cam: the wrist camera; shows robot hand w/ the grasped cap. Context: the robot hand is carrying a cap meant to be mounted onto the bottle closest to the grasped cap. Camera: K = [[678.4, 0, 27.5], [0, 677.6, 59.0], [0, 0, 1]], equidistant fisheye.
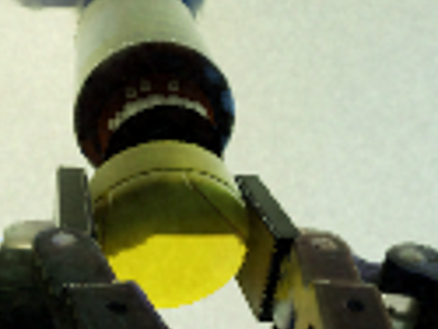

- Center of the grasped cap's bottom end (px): [159, 207]
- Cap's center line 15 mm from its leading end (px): [166, 248]
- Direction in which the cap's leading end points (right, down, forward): [0.05, -0.44, 0.90]
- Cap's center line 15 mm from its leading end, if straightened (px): [165, 242]
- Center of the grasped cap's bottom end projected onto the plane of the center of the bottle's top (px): [153, 174]

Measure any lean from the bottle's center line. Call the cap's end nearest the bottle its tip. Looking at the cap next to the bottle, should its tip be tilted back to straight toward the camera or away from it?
Its tip should be tilted back away from the camera.

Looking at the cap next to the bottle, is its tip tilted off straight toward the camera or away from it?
Its tip is tilted off toward the camera.

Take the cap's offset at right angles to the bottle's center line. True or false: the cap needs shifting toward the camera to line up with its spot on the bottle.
True

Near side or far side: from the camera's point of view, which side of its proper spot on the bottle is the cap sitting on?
Far side

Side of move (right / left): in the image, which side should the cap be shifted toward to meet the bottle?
Right
